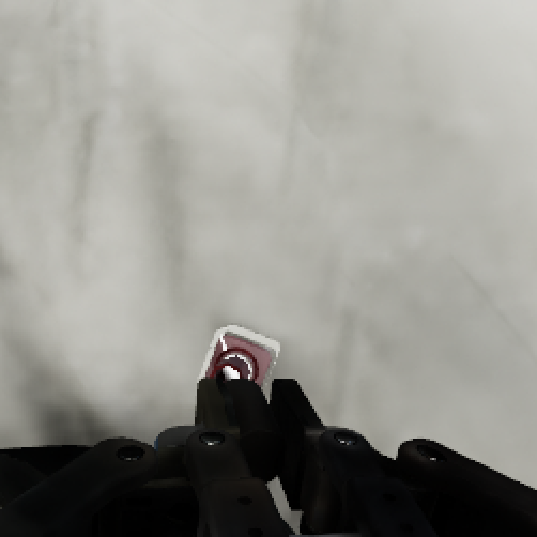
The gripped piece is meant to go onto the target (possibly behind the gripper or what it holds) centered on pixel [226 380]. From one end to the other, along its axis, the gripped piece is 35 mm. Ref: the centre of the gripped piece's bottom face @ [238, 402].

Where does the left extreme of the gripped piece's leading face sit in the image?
[211, 404]
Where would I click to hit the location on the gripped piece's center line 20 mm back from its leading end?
[248, 432]
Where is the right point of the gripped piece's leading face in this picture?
[264, 400]
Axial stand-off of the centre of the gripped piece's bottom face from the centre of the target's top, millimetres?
Unclear when looking along the axis: roughly 20 to 42 mm. A side view would settle it.
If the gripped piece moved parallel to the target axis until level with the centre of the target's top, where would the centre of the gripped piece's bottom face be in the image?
[245, 390]
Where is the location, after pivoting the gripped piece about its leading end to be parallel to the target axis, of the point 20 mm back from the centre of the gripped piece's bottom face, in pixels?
[230, 414]
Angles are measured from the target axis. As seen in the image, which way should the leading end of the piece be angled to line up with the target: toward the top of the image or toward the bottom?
bottom
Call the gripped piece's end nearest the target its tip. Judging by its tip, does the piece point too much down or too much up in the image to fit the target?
up
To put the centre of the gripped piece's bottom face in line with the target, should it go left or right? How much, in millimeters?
7 mm left
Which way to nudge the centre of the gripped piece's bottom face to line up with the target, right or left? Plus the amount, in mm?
7 mm left
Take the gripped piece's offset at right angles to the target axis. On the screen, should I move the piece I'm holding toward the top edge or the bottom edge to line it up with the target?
top
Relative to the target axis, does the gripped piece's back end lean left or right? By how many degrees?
15 degrees right
